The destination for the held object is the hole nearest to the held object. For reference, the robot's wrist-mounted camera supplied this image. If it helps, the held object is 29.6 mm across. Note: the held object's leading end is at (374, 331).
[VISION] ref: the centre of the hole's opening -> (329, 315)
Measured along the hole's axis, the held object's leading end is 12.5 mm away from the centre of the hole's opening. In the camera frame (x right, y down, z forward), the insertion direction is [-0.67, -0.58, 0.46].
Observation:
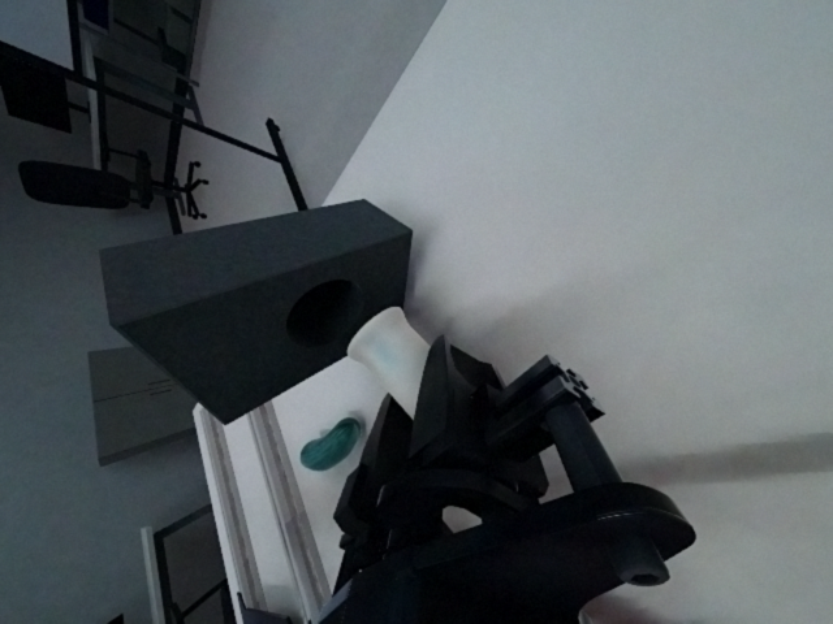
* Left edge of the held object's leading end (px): (347, 355)
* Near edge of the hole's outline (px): (306, 292)
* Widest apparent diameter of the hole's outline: 86 px
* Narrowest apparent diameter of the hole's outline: 56 px
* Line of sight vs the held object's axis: 72°
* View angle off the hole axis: 49°
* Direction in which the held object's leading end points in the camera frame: [-0.69, -0.68, 0.25]
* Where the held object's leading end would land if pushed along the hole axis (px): (358, 314)
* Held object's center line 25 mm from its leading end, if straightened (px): (413, 371)
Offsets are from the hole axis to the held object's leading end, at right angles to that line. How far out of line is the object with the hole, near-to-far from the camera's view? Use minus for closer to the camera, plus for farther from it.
+12 mm
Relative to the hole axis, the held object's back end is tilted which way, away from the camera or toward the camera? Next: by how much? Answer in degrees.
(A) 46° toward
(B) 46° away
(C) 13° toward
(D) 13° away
D
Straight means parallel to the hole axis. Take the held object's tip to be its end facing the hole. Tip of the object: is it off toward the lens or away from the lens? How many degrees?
Toward the lens, 13°
